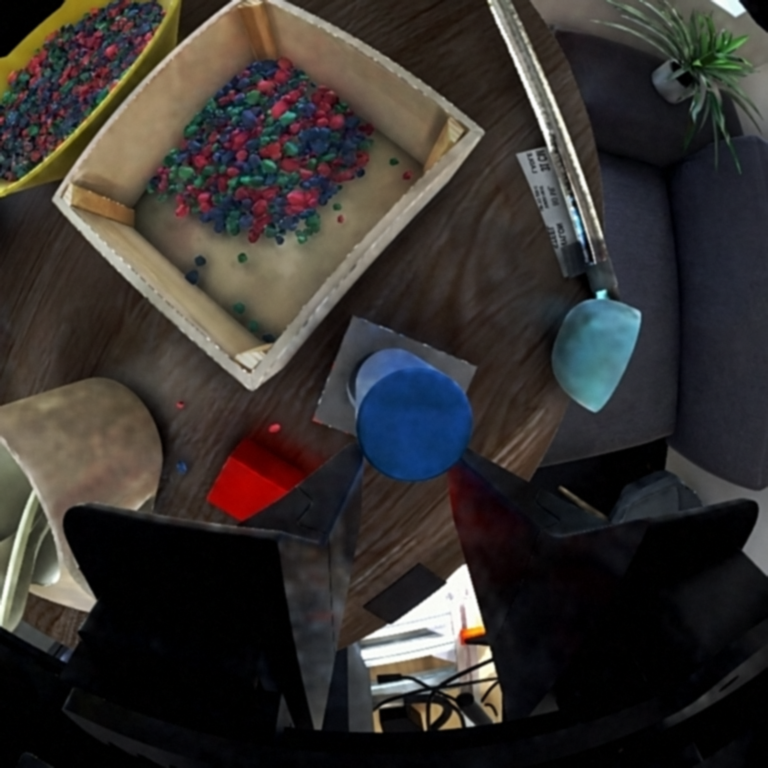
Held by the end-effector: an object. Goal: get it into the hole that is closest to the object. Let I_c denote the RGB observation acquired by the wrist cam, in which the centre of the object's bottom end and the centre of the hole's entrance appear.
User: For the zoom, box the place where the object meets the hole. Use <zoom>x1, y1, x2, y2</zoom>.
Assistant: <zoom>300, 310, 450, 460</zoom>
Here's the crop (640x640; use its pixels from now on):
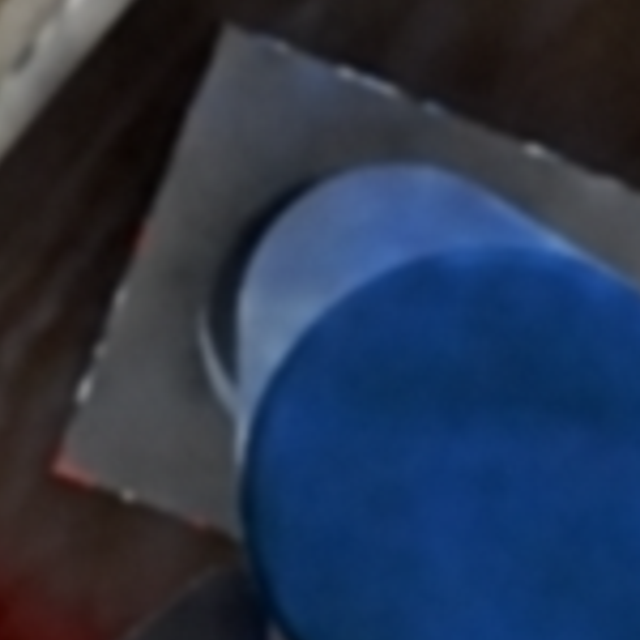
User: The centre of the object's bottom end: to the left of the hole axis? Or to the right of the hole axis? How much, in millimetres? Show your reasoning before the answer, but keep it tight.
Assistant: Leading end at [396, 322], hole at [357, 326]
Gap along the axis ≈ 8.2 mm
Pushed straight in, it lands at [387, 307]
Its miss has a component of 30.8 px right
Scale that way ≈ 10.17 px/mm
Offset = 30.8 / 10.17 = 3.0 mm
Final answer: 3.0 mm right
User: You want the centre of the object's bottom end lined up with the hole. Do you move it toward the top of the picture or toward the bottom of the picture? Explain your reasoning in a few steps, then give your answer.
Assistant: Leading end at [396, 322], hole at [357, 326]
Gap along the axis ≈ 8.2 mm
Pushed straight in, it lands at [387, 307]
Its miss has a component of 18.8 px toward the top of the picture
Scale that way ≈ 10.05 px/mm
Offset = 18.8 / 10.05 = 1.9 mm
Final answer: Down
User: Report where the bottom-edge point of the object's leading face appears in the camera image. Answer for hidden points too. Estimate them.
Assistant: [395, 475]
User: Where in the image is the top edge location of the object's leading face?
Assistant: [396, 163]
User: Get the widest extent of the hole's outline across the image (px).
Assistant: 310
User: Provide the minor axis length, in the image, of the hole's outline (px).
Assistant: 302
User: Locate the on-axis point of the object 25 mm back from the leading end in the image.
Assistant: [427, 376]
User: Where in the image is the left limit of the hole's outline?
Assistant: [201, 328]
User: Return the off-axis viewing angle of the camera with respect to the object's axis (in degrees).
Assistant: 11
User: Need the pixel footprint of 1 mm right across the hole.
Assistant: 10.2
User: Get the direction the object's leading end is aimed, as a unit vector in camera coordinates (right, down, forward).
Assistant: [-0.07, -0.16, 0.98]
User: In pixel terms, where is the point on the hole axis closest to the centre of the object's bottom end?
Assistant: [364, 342]
